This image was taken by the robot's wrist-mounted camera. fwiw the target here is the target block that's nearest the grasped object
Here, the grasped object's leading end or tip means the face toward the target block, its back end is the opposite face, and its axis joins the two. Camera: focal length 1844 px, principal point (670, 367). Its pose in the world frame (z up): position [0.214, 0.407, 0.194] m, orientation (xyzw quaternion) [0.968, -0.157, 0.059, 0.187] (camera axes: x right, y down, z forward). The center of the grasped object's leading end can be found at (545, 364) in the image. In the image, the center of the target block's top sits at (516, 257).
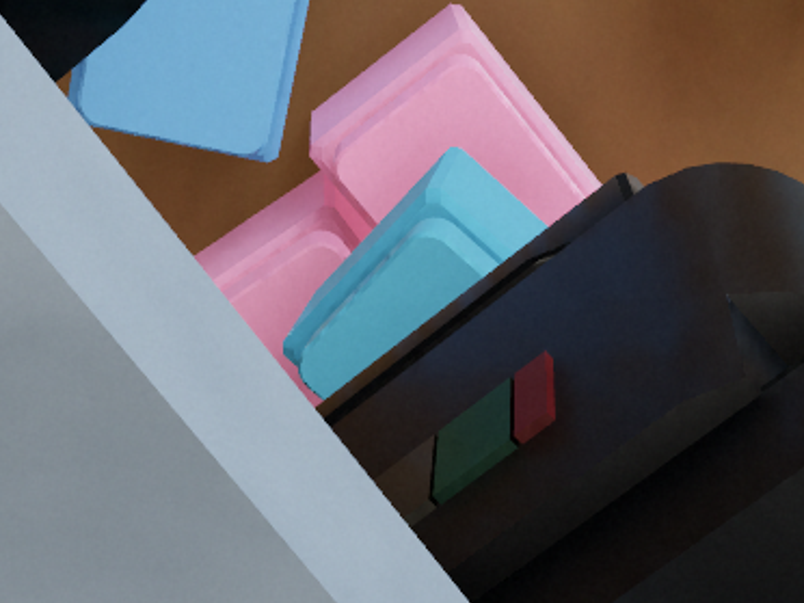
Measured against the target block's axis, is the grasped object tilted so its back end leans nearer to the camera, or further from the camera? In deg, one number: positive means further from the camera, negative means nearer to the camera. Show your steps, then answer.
Leading end at (545, 364)
10 mm back along its center line: (537, 401)
If it were straight, that would be at (557, 403)
The difference has a component of 7.0 px nearer to the camera
At about 10.55 px/mm, that's 7.0 / 10.55 = 0.7 mm
Its back end leans asin(0.7 / 10) = 4° that way, so its leading end points further from the camera
=> -4
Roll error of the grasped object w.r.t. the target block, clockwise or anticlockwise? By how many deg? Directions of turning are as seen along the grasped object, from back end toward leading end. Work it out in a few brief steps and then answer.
Across its leading end, its midline runs from (381, 219) to (700, 501)
Matched to the target block, that would run from (410, 194) to (672, 523)
So it's rolled about 10° anticlockwise
=> Anticlockwise, 10 deg
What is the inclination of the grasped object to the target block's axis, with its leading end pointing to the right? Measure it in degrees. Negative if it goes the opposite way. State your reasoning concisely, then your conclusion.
Leading end at (545, 364)
10 mm back along its center line: (537, 401)
If it were straight, that would be at (557, 403)
The difference has a component of 19.1 px to the left
At about 11.42 px/mm, that's 19.1 / 11.42 = 1.7 mm
Its back end leans asin(1.7 / 10) = 10° that way, so its leading end points to the right
=> +10
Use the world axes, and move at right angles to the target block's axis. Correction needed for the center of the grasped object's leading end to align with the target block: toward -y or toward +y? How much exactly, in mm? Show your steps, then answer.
Move to the right ≈ 0.5 mm, along [1.00, -0.02, 0.00]
Move further from the camera ≈ -6.5 mm, along [-0.02, -1.00, 0.00]
y: 0.5 × -0.02 + -6.5 × -1.0 = 6.5 mm
=> +y, 6.5 mm
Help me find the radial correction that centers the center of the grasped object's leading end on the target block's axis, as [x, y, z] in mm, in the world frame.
[0.7, 6.5, 0.0]
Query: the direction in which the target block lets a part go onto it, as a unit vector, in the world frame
[0.00, 0.00, -1.00]
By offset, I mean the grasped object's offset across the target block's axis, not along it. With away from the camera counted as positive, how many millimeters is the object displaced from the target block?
6.5 mm
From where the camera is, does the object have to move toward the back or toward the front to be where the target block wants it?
front
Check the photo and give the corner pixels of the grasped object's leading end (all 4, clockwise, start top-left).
(454, 140), (774, 430), (628, 569), (310, 296)
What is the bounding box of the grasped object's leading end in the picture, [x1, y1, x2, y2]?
[310, 140, 774, 569]
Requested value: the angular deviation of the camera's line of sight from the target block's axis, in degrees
18 deg
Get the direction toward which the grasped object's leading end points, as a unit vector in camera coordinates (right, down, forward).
[0.01, -0.33, 0.94]
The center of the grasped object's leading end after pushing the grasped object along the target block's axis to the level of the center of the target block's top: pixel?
(530, 318)
